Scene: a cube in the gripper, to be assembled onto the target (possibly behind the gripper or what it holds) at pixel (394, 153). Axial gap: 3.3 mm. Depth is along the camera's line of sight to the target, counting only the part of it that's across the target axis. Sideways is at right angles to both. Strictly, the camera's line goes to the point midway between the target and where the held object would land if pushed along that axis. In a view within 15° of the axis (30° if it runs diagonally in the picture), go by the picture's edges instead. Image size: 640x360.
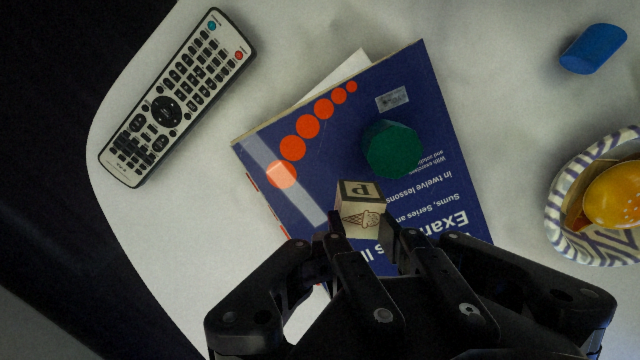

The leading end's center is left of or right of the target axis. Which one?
Left

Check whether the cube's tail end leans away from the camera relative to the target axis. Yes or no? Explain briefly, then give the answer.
If it were straight, the cube would be seen about 25° from end-on
It's seen about 32° from end-on
Its tail end leans 32 - 25 = 7° away from the camera, so its leading end points toward the camera
=> Yes

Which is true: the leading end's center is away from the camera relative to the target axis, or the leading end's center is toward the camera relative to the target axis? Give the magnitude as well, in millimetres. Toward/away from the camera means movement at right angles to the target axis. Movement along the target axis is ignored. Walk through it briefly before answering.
Leading end at (354, 197), target at (394, 153)
Gap along the axis ≈ 3.3 mm
Pushed straight on, it lands at (354, 196)
Its miss has a component of 22.2 px away from the camera
Scale that way ≈ 1.25 px/mm
Offset = 22.2 / 1.25 = 17.8 mm
=> Away, 17.8 mm
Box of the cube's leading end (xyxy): [333, 178, 377, 215]
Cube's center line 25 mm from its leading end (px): (360, 217)
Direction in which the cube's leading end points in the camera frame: [-0.02, -0.45, 0.89]
